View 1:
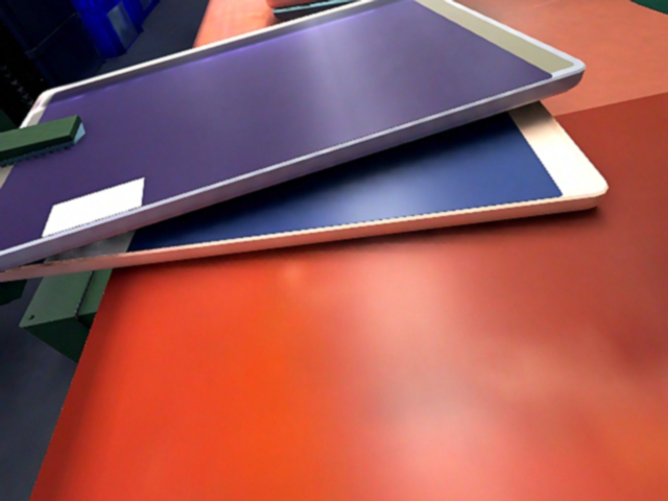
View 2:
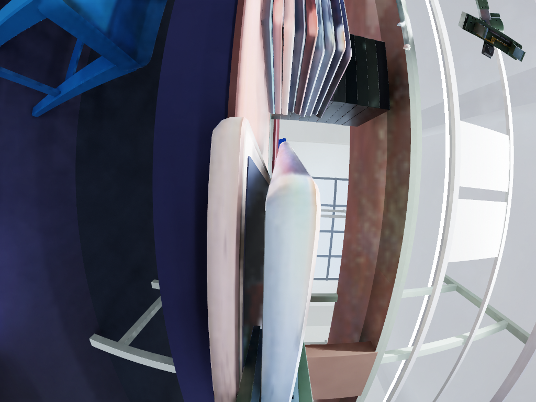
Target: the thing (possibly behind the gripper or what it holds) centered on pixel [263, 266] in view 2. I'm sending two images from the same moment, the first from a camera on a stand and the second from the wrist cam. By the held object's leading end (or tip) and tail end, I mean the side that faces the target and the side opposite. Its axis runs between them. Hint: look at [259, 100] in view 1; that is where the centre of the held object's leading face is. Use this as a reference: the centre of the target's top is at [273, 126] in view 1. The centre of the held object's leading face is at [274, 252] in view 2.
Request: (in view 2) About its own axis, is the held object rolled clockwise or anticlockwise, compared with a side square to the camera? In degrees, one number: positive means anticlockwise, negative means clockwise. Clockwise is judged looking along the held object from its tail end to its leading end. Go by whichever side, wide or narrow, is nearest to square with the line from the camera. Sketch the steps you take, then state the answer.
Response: Across its leading end, its midline runs from [270, 323] to [278, 149]
Square to the camera, that would run from [269, 346] to [278, 157]
So it's rolled about 28° anticlockwise
Answer: +28

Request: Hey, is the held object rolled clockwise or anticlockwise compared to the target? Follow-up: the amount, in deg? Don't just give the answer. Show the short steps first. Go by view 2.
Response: Across its leading end, its midline runs from [270, 323] to [278, 149]
Matched to the target, that would run from [269, 337] to [278, 151]
So it's rolled about 15° anticlockwise
Answer: Anticlockwise, 15 degrees

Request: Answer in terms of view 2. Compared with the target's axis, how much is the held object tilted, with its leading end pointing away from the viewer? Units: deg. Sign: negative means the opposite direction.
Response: 0

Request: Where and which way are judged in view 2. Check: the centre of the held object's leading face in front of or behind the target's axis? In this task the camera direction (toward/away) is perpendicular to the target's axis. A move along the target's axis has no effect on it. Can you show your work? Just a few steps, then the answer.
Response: View 2: leading end at [274, 252], target at [263, 266]
View 1: leading end at [259, 100], target at [273, 126]
Let g be the gap along the axis, d the offset away from view 2's camera, and s the offset downward in view 2
s ≈ -14.1 mm
In view 2 it looks 9.0 mm out along the axis: 1.0 g + 0.05 d = 9.0
In view 1 it looks -3.7 mm across the axis (right is positive): 0.88 d - 0.47 s = -3.7
Solving: g = 9.6 mm, d = -11.7 mm
Answer: In front

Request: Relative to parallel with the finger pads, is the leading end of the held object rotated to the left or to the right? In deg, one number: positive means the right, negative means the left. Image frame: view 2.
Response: -90

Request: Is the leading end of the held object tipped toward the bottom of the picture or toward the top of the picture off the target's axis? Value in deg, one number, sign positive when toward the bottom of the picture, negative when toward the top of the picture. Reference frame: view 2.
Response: 0
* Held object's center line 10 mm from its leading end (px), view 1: [254, 84]
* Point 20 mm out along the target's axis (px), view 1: [264, 94]
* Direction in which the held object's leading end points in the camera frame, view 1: [0.16, 0.66, 0.74]
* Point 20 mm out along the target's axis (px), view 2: [284, 267]
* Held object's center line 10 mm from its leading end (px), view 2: [285, 252]
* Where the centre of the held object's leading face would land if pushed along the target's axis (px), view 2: [263, 251]
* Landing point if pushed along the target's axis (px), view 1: [264, 114]

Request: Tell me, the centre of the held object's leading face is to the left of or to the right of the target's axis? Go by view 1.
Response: Left

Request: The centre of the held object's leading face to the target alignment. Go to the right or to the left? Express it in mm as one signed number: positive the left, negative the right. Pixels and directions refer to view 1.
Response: -3.6
